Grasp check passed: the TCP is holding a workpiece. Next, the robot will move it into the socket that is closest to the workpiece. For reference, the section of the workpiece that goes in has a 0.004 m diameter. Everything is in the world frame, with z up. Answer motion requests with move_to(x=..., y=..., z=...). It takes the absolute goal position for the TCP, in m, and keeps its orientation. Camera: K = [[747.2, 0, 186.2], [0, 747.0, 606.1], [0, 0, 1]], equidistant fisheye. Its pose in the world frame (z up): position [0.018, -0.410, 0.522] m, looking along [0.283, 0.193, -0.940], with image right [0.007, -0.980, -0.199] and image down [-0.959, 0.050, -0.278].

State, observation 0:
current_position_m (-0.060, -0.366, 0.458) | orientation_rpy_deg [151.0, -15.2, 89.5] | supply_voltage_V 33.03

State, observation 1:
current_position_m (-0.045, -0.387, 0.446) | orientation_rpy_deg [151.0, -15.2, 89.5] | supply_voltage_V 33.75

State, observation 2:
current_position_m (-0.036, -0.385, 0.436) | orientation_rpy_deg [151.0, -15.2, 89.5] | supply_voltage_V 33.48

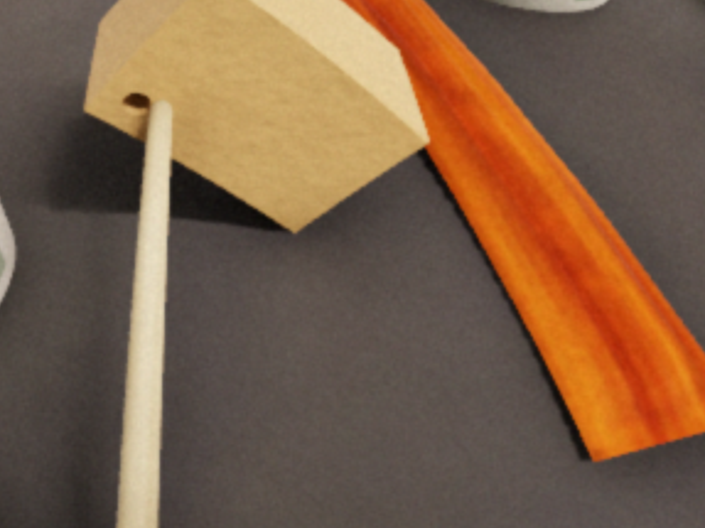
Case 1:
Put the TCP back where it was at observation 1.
move_to(x=-0.045, y=-0.387, z=0.446)

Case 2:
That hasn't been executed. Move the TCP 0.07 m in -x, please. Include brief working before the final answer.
Now at (-0.036, -0.385, 0.436)
Move by (-0.070, 0.000, 0.000)
x: -0.036 - 0.070 = -0.106
y: -0.385 + 0.000 = -0.385
z: 0.436 + 0.000 = 0.436
Final answer: move_to(x=-0.106, y=-0.385, z=0.436)
